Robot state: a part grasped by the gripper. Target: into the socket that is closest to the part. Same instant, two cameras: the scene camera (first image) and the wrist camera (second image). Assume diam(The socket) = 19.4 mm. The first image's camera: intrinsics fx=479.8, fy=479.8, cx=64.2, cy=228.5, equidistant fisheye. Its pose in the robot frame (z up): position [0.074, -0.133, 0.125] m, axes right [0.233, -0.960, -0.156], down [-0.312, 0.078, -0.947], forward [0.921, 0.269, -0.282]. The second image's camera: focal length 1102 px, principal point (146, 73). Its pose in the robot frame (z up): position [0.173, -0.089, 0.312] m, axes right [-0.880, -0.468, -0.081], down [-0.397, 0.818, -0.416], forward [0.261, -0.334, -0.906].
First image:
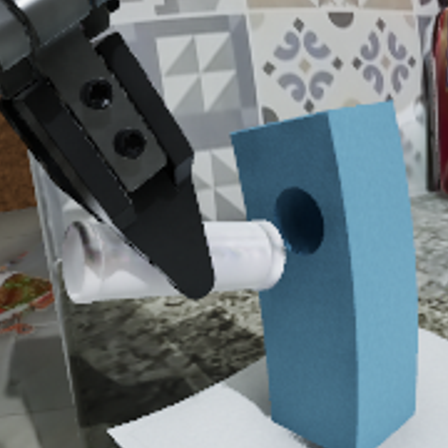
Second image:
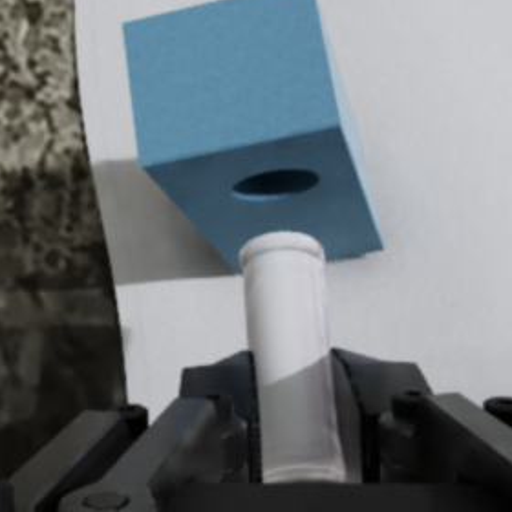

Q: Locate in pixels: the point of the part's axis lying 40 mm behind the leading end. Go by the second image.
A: (297, 432)
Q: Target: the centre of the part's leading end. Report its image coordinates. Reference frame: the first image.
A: (263, 255)
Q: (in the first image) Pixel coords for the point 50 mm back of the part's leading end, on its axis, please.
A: (85, 261)
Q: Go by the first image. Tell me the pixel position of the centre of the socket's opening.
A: (297, 221)
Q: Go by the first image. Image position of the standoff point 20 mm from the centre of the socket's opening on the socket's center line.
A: (245, 240)
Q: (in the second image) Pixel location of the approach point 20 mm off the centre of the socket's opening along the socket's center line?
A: (290, 274)
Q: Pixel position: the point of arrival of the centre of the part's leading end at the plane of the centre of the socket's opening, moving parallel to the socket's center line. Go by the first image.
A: (296, 242)
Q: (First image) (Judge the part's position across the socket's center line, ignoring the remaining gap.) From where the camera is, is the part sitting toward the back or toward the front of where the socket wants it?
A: back
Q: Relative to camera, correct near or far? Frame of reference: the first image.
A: Near
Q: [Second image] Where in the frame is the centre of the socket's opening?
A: (275, 185)
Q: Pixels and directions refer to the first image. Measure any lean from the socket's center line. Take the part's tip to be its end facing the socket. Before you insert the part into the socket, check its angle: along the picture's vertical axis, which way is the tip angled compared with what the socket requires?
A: Down
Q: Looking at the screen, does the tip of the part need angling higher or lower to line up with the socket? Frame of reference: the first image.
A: Higher
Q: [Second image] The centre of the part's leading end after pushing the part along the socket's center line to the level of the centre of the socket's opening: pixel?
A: (271, 194)
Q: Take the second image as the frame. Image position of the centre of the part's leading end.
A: (280, 251)
